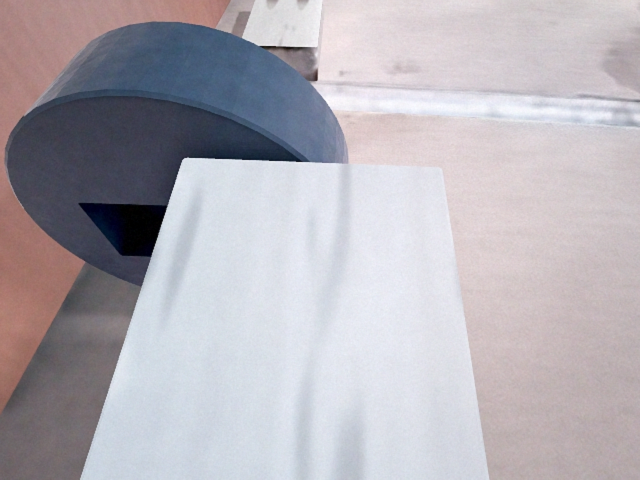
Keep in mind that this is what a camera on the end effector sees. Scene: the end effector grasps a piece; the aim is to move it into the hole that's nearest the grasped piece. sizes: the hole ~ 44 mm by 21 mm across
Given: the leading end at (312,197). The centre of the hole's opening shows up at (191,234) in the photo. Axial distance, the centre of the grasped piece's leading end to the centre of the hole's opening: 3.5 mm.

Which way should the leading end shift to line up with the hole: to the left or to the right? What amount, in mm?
22.6 mm left
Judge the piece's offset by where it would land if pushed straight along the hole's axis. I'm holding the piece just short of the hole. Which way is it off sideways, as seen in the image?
Right.
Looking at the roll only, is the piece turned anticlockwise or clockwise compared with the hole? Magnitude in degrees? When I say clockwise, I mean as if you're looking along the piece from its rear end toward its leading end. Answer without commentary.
1° clockwise
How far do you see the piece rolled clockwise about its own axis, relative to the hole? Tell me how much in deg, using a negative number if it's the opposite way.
1
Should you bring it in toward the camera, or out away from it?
Out away from it
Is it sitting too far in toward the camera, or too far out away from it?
Too far in toward the camera
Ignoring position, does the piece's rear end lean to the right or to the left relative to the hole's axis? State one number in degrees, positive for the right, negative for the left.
1
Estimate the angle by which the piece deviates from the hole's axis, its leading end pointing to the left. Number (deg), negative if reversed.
1
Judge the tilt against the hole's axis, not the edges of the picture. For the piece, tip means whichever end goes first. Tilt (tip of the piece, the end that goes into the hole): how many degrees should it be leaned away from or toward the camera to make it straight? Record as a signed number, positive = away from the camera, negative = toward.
5°
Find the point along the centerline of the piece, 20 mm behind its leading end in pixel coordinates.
(304,297)
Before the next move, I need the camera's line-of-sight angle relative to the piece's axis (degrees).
53
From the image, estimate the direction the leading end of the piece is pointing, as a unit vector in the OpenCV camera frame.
[0.05, -0.86, 0.50]
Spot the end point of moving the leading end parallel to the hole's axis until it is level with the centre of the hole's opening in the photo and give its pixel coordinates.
(313,184)
